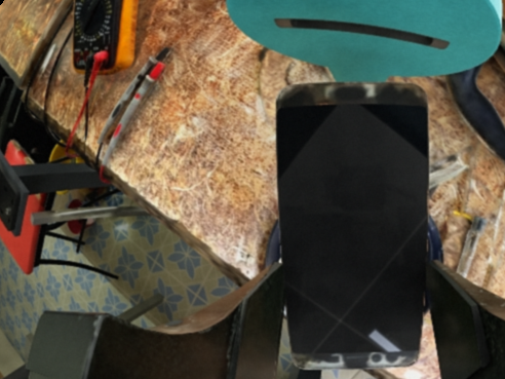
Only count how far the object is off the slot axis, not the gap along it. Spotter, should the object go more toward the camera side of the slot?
No
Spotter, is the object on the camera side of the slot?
Yes
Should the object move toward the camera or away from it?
away
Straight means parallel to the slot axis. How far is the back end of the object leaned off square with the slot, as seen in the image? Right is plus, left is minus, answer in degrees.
9°
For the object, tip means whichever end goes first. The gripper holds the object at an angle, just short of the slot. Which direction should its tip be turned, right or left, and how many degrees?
Right, 9 degrees
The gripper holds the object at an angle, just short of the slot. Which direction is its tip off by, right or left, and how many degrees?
Left, 9 degrees
